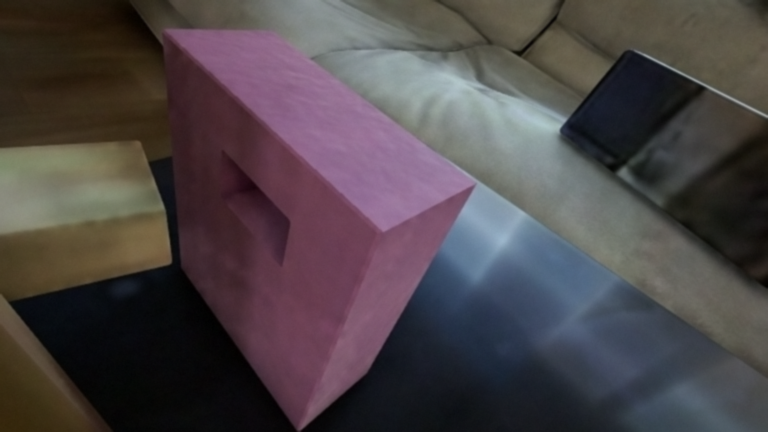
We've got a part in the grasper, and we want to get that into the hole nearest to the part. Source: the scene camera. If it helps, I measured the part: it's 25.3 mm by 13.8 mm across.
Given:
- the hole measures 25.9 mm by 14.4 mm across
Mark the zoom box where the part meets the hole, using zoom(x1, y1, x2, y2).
zoom(0, 30, 390, 420)
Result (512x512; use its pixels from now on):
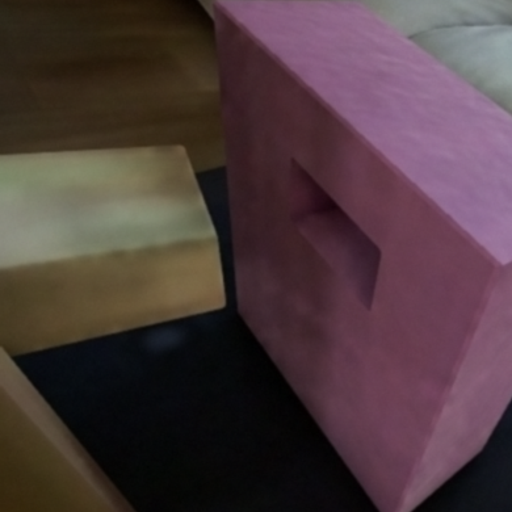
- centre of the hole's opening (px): [330, 233]
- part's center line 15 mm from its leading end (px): [78, 239]
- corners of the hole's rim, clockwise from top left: [290, 155], [381, 251], [370, 312], [289, 219]
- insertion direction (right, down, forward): [0.67, -0.32, 0.67]
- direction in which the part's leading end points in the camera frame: [0.79, -0.18, 0.58]
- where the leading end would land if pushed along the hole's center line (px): [297, 197]
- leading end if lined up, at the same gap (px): [236, 265]
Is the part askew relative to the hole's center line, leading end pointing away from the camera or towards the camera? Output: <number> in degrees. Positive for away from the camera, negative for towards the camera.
-9
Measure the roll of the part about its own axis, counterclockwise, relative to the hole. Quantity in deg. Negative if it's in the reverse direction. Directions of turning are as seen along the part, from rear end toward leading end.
+5
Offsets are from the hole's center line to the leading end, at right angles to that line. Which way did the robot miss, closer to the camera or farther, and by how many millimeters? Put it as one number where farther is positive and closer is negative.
+7.5 mm
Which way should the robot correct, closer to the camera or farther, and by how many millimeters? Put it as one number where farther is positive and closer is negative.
-7.5 mm
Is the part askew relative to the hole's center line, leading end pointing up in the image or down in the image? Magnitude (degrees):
9° down
